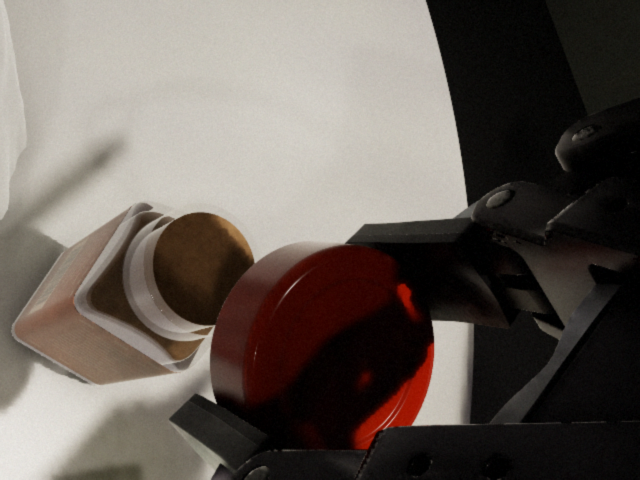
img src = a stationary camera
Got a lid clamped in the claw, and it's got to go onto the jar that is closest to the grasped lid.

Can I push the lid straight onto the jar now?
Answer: No. Tilt the lid's back end 14° toward the top of the picture and 8° away from the viewer, pivoting on its leading end. Move the lid 25 mm toward the top of the picture and 15 mm away from the viewer. Then guide it straight on.
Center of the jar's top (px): [207, 267]
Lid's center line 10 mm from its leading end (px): [335, 357]
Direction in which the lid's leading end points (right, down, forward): [-0.55, -0.04, 0.83]

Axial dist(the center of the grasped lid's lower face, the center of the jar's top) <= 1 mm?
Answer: No
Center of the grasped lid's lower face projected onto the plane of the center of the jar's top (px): [184, 369]
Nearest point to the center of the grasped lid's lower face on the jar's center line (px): [328, 220]
